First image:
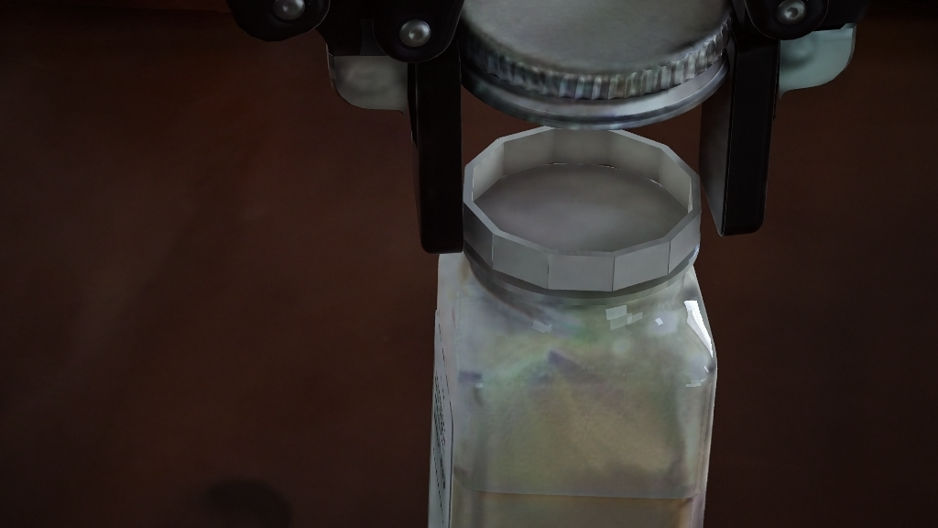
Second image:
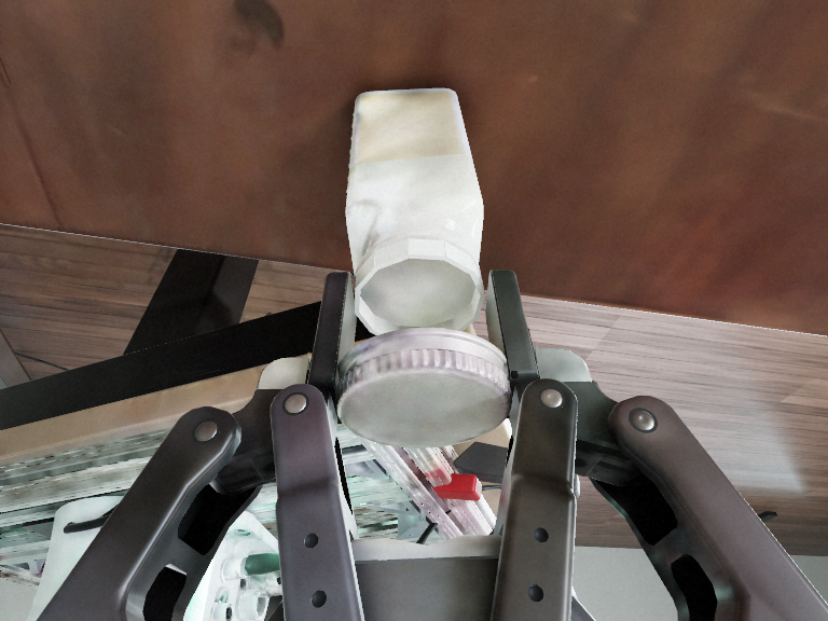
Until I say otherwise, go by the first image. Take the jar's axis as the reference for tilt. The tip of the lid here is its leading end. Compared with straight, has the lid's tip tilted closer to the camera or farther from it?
Farther from the camera.
